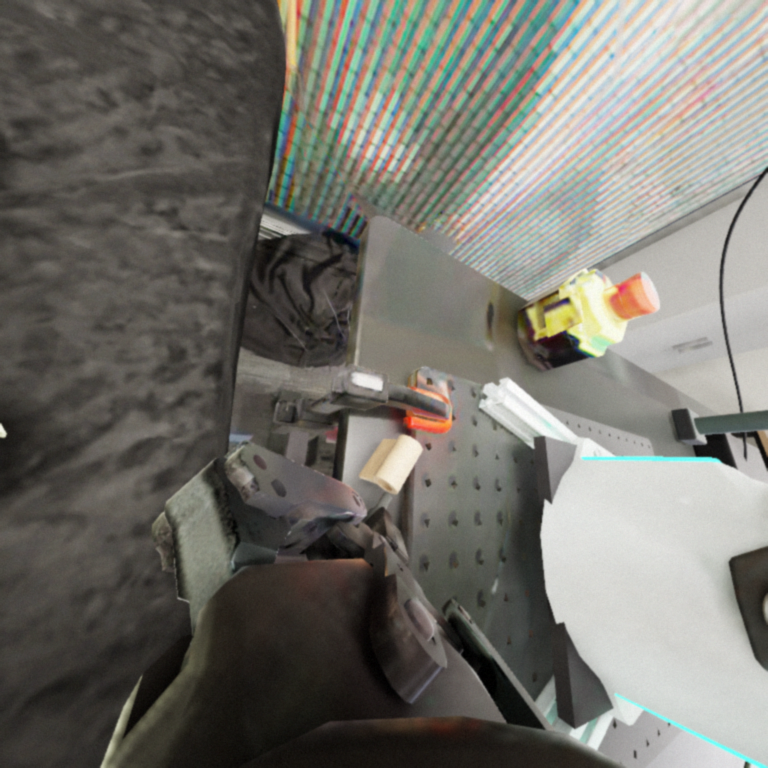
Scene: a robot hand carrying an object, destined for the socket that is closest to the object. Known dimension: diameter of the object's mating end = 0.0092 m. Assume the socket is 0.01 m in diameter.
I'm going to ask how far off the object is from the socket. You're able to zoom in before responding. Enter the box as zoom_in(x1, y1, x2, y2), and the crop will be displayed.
zoom_in(350, 440, 450, 540)
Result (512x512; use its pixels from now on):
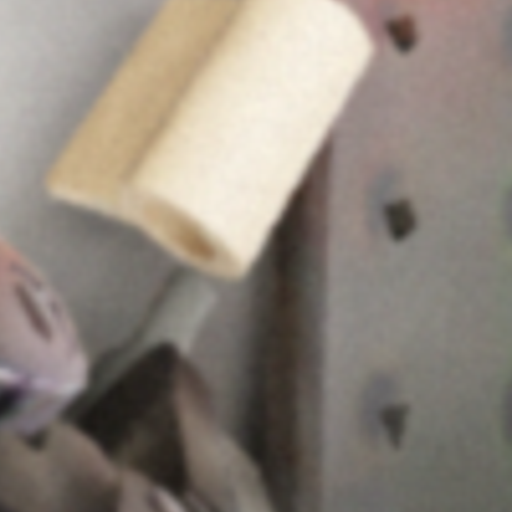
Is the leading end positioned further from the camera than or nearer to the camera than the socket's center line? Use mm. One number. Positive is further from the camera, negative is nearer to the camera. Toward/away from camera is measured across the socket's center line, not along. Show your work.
Leading end at (192, 282), socket at (178, 232)
Gap along the axis ≈ 3.4 mm
Pushed straight in, it lands at (207, 257)
Its miss has a component of 3.8 px further from the camera
Scale that way ≈ 2.35 px/mm
Offset = 3.8 / 2.35 = 1.6 mm
=> 1.6
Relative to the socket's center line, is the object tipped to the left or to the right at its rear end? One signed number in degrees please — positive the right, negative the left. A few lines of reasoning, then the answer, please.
Leading end at (192, 282)
10 mm back along its center line: (148, 359)
If it were straight, that would be at (146, 360)
The difference has a component of 0.9 px to the right
At about 9.14 px/mm, that's 0.9 / 9.14 = 0.1 mm
Its rear end leans asin(0.1 / 10) = 1° that way, so its leading end points to the left
=> 1
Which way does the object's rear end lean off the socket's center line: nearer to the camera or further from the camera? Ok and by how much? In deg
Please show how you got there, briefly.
If it were straight, the object would be seen about 76° from end-on
It's seen about 70° from end-on
Its rear end leans 76 - 70 = 6° nearer to the camera, so its leading end points further from the camera
=> Nearer, 6°
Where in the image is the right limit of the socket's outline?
(215, 257)
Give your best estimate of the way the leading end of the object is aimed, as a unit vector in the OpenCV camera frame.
[0.50, -0.61, 0.61]
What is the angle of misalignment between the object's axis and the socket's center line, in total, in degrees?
6°
